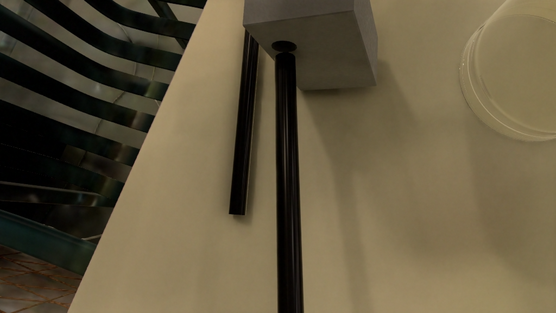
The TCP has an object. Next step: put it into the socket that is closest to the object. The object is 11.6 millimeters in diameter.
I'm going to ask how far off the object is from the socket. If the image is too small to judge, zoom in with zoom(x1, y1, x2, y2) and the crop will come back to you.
zoom(230, 20, 340, 130)
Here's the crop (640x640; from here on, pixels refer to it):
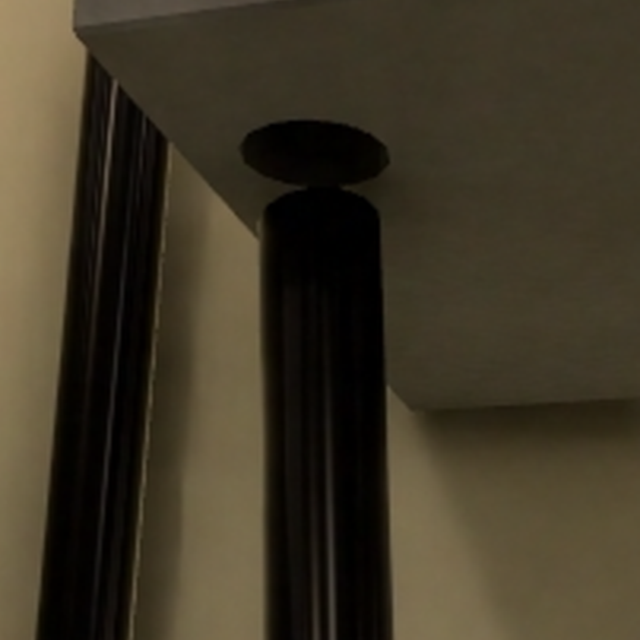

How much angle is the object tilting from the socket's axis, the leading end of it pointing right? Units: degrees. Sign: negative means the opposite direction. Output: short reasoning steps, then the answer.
Leading end at (319, 224)
30 mm back along its center line: (326, 508)
If it were straight, that would be at (299, 532)
The difference has a component of 24.4 px right
At about 11.04 px/mm, that's 24.4 / 11.04 = 2.2 mm
Its back end leans asin(2.2 / 30) = 4° that way, so its leading end points left
Answer: -4

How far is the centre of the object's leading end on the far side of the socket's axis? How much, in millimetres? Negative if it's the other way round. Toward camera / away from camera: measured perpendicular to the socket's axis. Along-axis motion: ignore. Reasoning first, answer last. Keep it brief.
Leading end at (319, 224), socket at (314, 154)
Gap along the axis ≈ 3.8 mm
Pushed straight in, it lands at (322, 185)
Its miss has a component of 30.4 px farther from the camera
Scale that way ≈ 4.73 px/mm
Offset = 30.4 / 4.73 = 6.4 mm
Answer: 6.4

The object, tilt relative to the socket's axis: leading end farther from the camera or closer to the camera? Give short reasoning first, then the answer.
If it were straight, the object would be seen about 66° from end-on
It's seen about 55° from end-on
Its back end leans 66 - 55 = 11° closer to the camera, so its leading end points farther from the camera
Answer: farther
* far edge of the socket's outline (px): (312, 187)
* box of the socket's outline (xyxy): [240, 119, 389, 187]
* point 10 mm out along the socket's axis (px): (307, 258)
